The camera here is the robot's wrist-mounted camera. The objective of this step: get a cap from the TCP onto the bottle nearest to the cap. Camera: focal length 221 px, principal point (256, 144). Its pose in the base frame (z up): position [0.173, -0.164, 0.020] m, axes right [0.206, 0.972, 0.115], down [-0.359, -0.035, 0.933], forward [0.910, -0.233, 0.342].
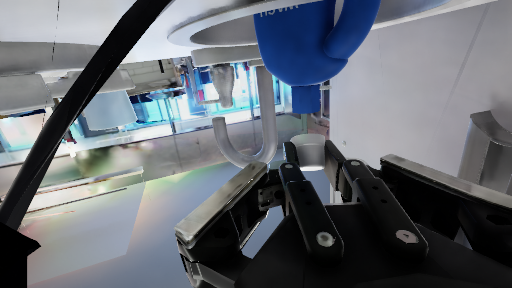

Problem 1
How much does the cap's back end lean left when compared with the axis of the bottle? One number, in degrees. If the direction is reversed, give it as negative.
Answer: -2
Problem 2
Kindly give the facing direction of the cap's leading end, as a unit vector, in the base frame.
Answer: [0.59, -0.05, -0.80]
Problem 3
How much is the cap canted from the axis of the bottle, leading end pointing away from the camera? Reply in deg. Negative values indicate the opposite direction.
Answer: +36
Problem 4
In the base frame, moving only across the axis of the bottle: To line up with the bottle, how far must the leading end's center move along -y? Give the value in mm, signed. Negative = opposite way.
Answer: +0.2
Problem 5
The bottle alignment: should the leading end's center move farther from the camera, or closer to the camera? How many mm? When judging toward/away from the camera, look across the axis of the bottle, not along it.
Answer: Hard to tell from this view: probably between 11.0 mm closer and 3.0 mm farther. A closer look or another angle would help.
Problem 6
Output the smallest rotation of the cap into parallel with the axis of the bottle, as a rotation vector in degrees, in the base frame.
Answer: [3, 36, 0]
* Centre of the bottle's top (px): (305, 110)
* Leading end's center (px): (307, 138)
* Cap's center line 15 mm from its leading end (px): (308, 158)
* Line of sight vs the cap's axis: 73°
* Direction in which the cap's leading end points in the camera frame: [-0.02, -0.96, 0.27]
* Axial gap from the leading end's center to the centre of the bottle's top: 21.6 mm
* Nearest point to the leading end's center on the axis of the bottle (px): (307, 138)
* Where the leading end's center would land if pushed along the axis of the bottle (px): (306, 110)
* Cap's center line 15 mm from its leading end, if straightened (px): (308, 156)
